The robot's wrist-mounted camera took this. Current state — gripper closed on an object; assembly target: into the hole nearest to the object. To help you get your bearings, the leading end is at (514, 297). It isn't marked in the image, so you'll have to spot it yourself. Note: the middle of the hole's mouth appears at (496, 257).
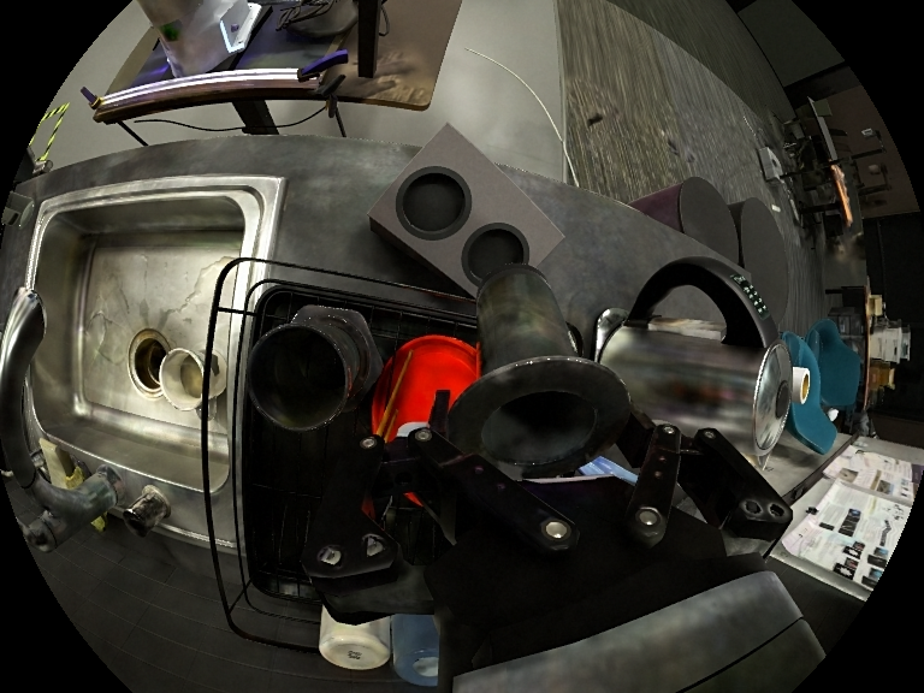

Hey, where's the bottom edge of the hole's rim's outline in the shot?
(495, 284)
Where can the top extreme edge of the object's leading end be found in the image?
(517, 262)
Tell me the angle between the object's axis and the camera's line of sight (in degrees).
29 degrees
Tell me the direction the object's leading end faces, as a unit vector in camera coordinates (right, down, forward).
[0.03, -0.59, 0.80]
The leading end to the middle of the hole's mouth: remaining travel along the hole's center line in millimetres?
Can't tell exactly from this far: about 66 to 99 mm. A closer look would help.
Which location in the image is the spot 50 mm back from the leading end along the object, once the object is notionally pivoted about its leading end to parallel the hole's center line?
(539, 329)
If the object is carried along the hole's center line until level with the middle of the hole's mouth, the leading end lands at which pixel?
(486, 264)
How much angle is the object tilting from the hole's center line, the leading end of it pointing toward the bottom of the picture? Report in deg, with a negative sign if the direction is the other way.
-6
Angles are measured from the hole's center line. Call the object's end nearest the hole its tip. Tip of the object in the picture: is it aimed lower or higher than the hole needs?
higher
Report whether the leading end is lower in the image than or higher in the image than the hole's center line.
Lower
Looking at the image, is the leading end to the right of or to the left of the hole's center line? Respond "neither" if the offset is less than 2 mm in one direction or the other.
Left
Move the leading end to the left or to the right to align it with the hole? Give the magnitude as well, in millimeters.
Right, 9.1 mm
